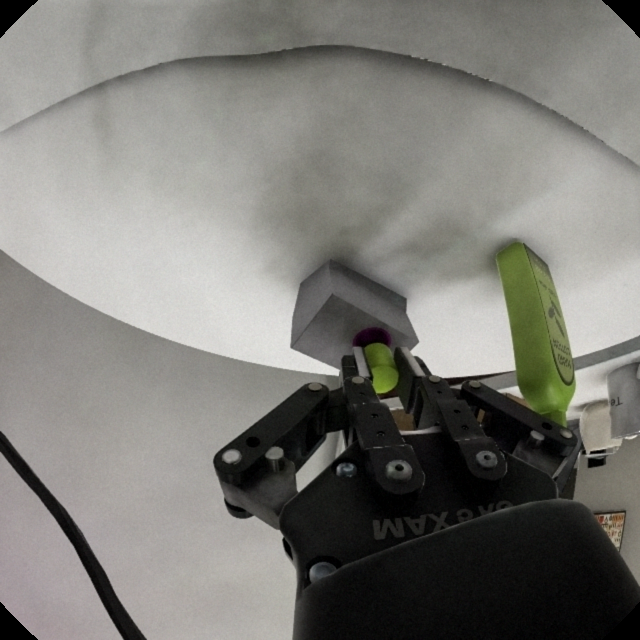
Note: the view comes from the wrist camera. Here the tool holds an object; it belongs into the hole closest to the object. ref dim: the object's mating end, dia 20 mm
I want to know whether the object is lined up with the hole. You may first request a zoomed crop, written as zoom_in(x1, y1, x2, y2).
zoom_in(310, 300, 420, 410)
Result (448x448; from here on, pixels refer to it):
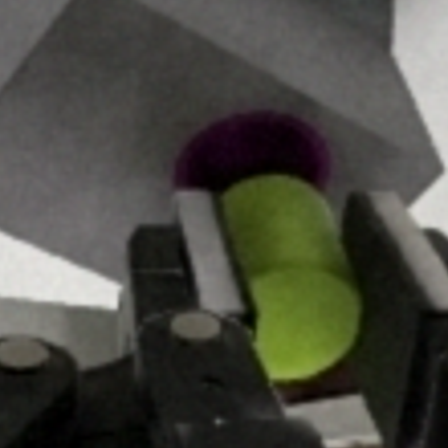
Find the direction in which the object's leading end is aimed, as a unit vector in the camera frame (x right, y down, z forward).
[0.00, -0.42, 0.91]
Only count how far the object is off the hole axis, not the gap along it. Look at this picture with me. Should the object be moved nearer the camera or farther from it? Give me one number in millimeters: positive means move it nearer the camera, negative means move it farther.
+2 mm
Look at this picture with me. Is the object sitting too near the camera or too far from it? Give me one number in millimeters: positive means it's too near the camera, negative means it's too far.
-2 mm
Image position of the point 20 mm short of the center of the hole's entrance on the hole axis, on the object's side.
[275, 266]
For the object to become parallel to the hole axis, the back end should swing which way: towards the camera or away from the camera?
Away
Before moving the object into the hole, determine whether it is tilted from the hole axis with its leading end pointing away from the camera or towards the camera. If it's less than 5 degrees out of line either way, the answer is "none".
Away
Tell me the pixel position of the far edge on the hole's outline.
[265, 223]
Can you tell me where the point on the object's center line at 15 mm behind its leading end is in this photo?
[284, 288]
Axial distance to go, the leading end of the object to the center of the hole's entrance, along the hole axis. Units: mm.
11 mm
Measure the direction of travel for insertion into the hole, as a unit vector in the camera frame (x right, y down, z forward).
[-0.03, -0.59, 0.81]
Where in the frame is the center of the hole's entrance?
[252, 175]
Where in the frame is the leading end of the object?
[267, 231]
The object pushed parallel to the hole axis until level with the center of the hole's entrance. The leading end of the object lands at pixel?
[255, 183]
